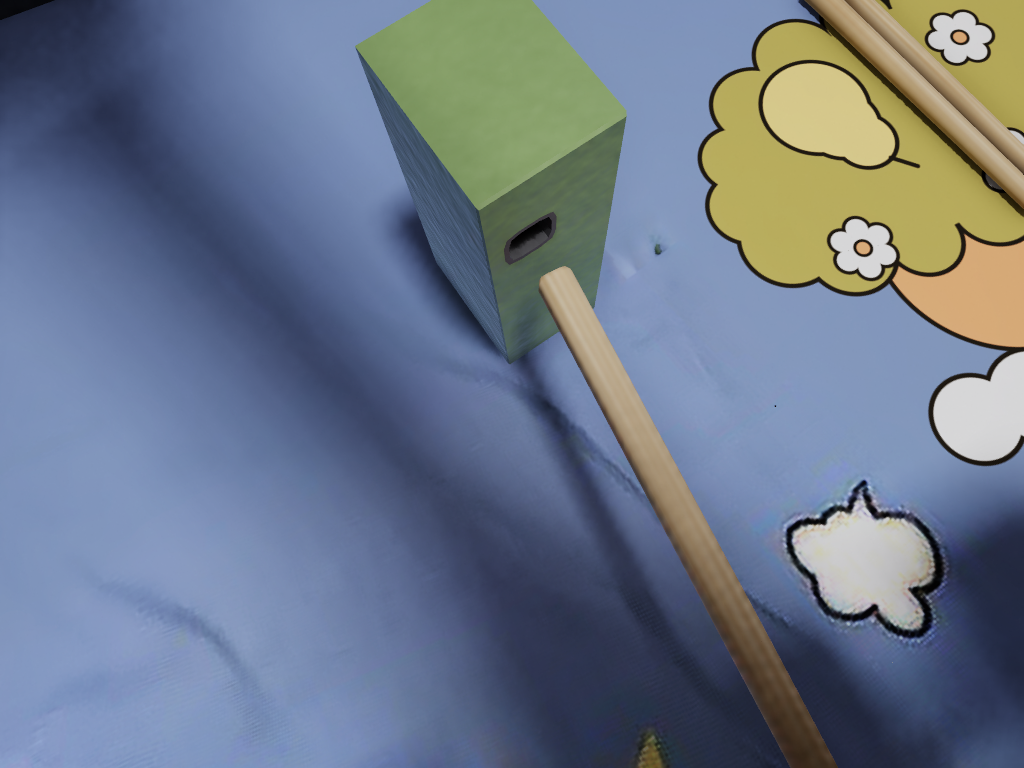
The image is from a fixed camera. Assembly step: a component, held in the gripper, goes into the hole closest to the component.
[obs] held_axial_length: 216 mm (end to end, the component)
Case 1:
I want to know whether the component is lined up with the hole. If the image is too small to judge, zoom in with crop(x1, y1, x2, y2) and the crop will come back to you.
crop(460, 180, 690, 410)
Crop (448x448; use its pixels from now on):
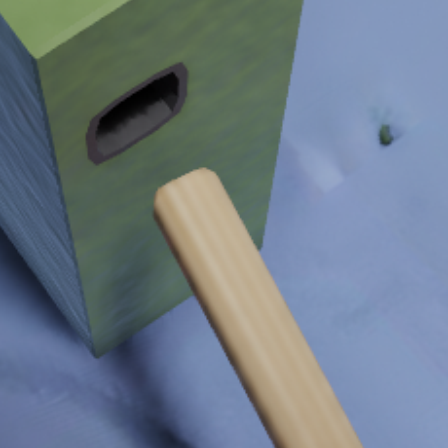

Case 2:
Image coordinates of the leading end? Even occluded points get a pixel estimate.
(179, 186)

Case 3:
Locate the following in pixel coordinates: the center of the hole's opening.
(137, 115)

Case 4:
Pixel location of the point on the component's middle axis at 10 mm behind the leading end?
(231, 283)

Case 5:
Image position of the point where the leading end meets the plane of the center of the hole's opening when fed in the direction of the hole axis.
(138, 132)

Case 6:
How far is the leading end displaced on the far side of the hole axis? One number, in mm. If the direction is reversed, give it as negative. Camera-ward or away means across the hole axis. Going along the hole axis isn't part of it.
3

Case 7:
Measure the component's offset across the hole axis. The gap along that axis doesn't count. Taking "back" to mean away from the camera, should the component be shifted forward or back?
forward

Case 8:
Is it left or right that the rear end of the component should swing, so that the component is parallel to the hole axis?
Right

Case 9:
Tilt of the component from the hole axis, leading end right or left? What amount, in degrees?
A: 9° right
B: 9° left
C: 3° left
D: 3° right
A

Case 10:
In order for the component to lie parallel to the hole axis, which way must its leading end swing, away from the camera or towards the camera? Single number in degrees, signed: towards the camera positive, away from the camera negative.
-2

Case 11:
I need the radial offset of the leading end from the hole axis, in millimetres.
3
